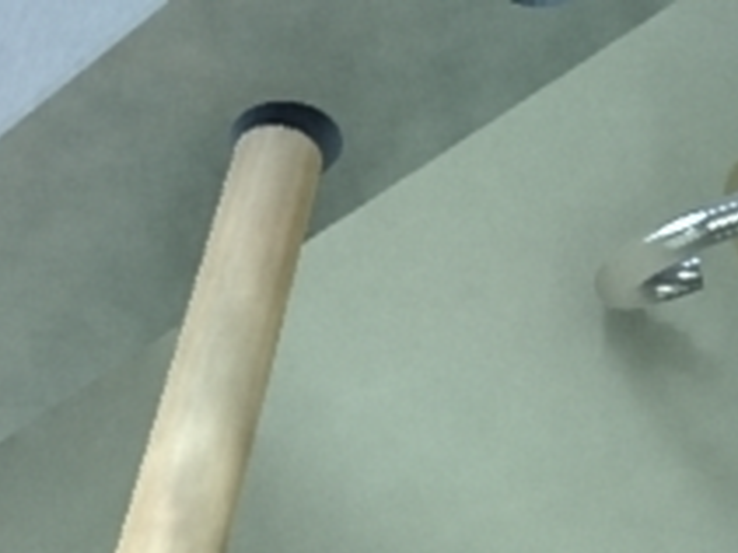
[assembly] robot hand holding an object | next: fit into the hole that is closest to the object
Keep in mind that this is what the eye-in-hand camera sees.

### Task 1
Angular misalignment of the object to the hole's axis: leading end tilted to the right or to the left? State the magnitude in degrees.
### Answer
right, 6 degrees
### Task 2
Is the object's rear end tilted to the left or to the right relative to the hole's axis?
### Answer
left
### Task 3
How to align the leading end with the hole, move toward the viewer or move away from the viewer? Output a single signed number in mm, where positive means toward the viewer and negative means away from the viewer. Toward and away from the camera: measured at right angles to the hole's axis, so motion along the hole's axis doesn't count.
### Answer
-2
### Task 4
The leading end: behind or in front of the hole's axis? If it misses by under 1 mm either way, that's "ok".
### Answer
in front
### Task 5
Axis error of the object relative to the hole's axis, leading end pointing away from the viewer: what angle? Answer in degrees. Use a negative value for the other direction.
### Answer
-9
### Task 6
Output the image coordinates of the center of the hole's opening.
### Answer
(285, 141)
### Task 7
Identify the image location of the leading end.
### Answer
(280, 150)
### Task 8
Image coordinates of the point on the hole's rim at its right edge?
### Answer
(342, 147)
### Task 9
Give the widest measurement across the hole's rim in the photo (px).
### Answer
114 px
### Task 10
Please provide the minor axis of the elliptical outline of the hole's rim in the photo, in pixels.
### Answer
80 px
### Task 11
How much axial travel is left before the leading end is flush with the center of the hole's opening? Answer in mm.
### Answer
3 mm
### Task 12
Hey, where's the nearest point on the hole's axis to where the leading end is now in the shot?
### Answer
(279, 181)
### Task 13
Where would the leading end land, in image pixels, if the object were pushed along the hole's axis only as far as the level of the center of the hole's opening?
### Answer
(286, 109)
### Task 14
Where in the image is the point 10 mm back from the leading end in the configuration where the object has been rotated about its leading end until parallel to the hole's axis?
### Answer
(257, 311)
